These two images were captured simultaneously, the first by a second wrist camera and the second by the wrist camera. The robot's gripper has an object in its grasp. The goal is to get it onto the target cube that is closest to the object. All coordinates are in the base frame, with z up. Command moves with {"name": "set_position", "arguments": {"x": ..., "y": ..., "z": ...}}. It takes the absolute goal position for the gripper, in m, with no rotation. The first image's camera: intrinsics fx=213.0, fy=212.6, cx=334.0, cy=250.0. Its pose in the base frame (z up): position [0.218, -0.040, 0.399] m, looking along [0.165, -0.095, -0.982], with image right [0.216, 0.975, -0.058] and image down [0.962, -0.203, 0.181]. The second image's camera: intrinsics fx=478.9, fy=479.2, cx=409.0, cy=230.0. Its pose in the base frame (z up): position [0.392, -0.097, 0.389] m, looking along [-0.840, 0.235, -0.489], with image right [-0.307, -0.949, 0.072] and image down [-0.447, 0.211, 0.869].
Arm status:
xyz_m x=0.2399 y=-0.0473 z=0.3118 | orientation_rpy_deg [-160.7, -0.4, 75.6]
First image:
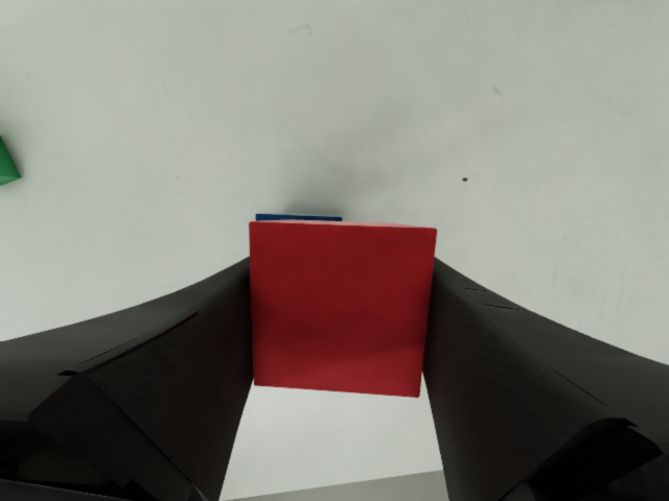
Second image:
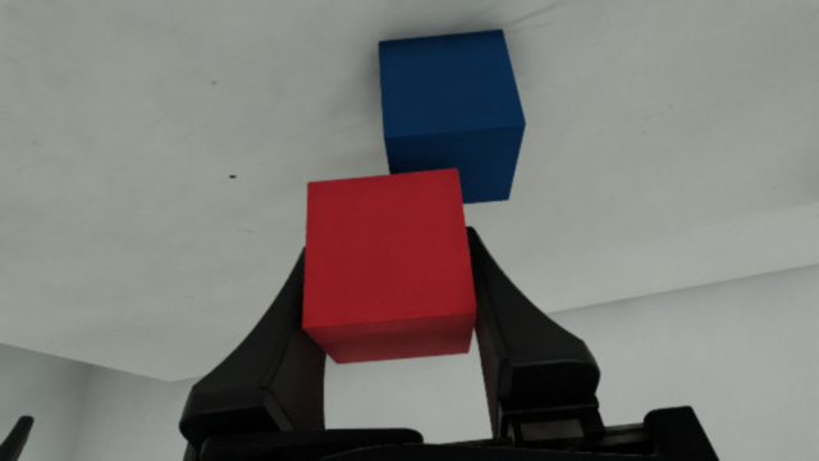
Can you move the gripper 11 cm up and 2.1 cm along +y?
{"name": "set_position", "arguments": {"x": 0.2399, "y": -0.0263, "z": 0.4218}}
